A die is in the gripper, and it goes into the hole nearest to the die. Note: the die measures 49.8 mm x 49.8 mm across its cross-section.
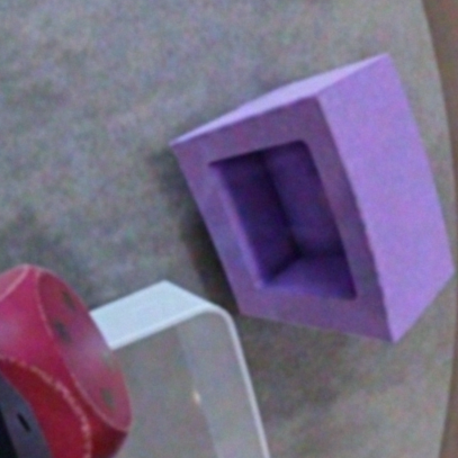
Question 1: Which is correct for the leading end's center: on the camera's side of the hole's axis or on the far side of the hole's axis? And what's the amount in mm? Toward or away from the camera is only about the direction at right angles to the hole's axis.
Camera's side, 16.6 mm

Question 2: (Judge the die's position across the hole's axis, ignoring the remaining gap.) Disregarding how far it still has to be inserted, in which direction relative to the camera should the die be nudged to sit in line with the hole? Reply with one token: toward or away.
away

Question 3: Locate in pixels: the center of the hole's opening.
(278, 225)

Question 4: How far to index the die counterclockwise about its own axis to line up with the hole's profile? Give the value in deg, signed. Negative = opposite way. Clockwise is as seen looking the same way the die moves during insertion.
-0.2

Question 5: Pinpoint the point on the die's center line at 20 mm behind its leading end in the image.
(23, 383)

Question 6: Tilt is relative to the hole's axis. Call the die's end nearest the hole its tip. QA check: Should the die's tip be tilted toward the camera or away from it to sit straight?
The tip should be tilted 27.6° away from the camera.

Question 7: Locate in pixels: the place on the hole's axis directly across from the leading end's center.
(78, 356)

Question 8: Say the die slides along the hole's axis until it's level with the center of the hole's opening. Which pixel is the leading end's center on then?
(303, 205)

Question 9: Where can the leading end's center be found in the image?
(89, 347)

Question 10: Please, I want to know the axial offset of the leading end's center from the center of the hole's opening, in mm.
82.7 mm

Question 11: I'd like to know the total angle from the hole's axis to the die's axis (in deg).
27.7 degrees
